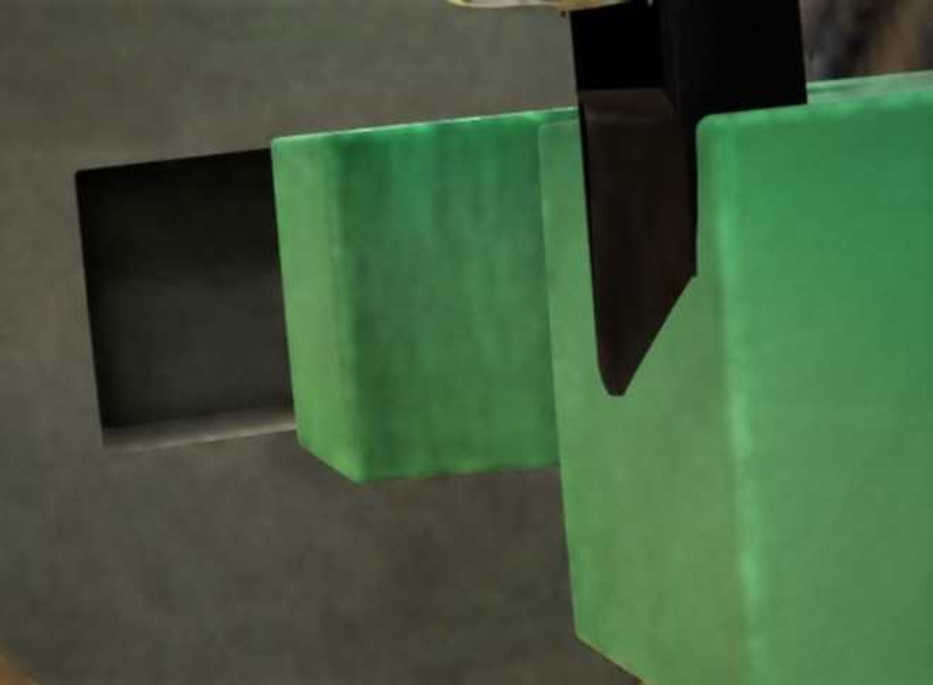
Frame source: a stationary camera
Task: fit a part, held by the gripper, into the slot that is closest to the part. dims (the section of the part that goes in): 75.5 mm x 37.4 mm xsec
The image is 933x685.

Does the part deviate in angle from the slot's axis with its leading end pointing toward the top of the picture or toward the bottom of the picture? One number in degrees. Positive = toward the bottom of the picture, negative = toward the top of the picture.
1
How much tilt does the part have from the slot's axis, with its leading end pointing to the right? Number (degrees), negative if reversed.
0
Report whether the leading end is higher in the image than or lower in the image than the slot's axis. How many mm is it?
higher, 4.0 mm
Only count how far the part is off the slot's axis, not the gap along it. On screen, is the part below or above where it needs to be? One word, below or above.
above
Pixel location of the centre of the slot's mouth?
[369, 278]
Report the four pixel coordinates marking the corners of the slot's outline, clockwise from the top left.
[70, 168], [624, 107], [649, 381], [104, 455]
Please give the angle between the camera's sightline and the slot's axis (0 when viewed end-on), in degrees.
13 degrees
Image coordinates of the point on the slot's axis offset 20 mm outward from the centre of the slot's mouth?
[402, 287]
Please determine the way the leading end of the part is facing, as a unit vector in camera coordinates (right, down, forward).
[-0.21, -0.08, 0.97]
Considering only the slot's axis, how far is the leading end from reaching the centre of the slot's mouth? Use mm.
Unclear from nearly end-on: roughly 20 to 52 mm. A look from the side would help.
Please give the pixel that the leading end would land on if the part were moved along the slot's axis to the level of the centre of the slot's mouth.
[511, 247]
